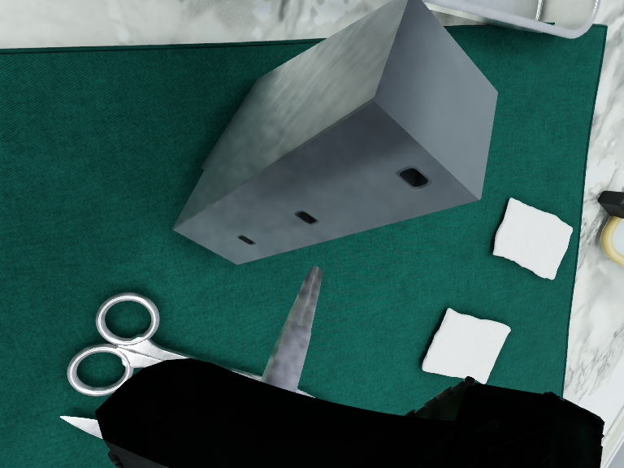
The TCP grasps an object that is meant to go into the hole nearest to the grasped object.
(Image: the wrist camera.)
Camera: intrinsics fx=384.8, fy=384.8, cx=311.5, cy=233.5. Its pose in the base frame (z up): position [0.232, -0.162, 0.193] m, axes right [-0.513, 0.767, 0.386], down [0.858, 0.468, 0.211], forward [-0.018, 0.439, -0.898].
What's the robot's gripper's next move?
Tilt the object's rear end 21° to the far side, pivoting on its leading end. Roll it 16° clockwise, as seen from its rear end. Shift the object 7.6 mm left and 5.5 mm to the far side. Then slide it straight in.
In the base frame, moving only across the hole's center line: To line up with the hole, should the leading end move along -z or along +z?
-z
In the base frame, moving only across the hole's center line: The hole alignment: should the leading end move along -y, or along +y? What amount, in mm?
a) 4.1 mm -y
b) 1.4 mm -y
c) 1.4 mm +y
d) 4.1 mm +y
a
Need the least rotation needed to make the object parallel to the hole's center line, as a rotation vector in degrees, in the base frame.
[-4, 18, 9]
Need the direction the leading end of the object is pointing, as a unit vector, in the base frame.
[-0.70, 0.20, -0.68]
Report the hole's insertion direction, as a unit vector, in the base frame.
[-0.90, 0.02, -0.43]
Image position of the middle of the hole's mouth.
(306, 217)
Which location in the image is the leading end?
(317, 268)
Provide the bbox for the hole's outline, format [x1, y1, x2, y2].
[296, 211, 316, 223]
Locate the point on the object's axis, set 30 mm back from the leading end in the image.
(282, 370)
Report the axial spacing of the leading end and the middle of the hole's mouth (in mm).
15.7 mm
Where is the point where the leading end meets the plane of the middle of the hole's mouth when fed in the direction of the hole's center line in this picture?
(334, 218)
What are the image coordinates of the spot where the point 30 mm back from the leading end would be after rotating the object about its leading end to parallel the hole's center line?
(277, 382)
